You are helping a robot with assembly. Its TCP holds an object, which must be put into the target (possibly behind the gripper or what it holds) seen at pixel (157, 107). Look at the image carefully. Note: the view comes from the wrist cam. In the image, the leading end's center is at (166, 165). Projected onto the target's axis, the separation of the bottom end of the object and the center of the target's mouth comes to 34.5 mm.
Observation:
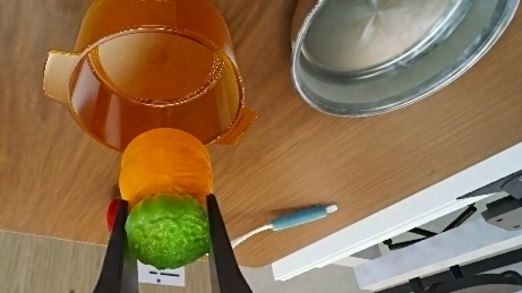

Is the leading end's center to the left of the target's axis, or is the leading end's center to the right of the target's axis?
Right

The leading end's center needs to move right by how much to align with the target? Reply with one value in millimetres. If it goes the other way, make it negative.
-4.4

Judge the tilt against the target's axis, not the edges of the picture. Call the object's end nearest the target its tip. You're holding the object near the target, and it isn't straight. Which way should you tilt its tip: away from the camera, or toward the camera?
toward

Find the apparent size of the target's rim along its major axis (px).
169 px

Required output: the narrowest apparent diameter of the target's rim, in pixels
122 px

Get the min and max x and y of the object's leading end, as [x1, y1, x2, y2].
[121, 126, 210, 198]

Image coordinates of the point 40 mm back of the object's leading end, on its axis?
(166, 234)

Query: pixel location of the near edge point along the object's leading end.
(167, 126)

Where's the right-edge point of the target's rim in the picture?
(237, 108)

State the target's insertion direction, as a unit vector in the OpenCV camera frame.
[-0.07, -0.84, 0.54]

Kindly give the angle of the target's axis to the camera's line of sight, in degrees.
45°

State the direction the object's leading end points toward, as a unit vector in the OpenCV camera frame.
[-0.08, -0.62, 0.78]

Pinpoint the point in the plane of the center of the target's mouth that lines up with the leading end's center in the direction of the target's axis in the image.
(166, 107)
